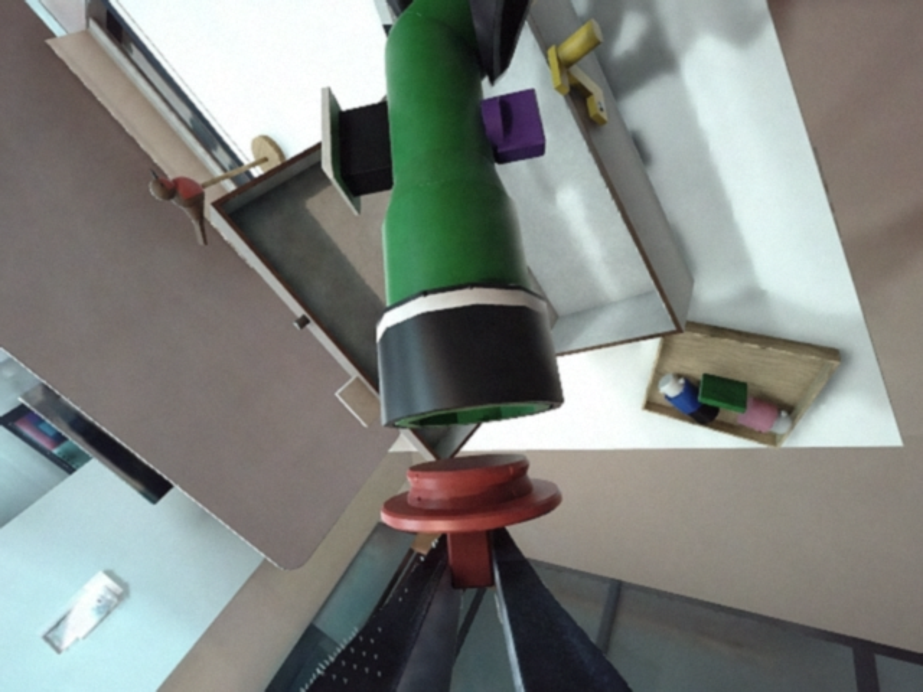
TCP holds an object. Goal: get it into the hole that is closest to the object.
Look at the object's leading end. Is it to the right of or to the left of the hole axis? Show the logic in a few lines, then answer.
Leading end at [467, 461], hole at [473, 417]
Gap along the axis ≈ 14.4 mm
Pushed straight in, it lands at [462, 418]
Its miss has a component of 10.9 px to the left
Scale that way ≈ 2.91 px/mm
Offset = 10.9 / 2.91 = 3.7 mm
=> left

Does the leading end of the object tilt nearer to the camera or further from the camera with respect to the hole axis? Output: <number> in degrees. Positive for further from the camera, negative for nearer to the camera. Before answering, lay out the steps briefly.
If it were straight, the object would be seen about 90° from end-on
It's seen about 96° from end-on
Its rear end leans 96 - 90 = 6° further from the camera, so its leading end points nearer to the camera
=> -6

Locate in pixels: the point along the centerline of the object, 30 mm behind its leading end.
[477, 558]

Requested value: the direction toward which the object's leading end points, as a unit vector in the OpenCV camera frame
[-0.10, -0.98, 0.17]

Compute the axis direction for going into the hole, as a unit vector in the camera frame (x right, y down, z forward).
[-0.11, -0.95, 0.28]
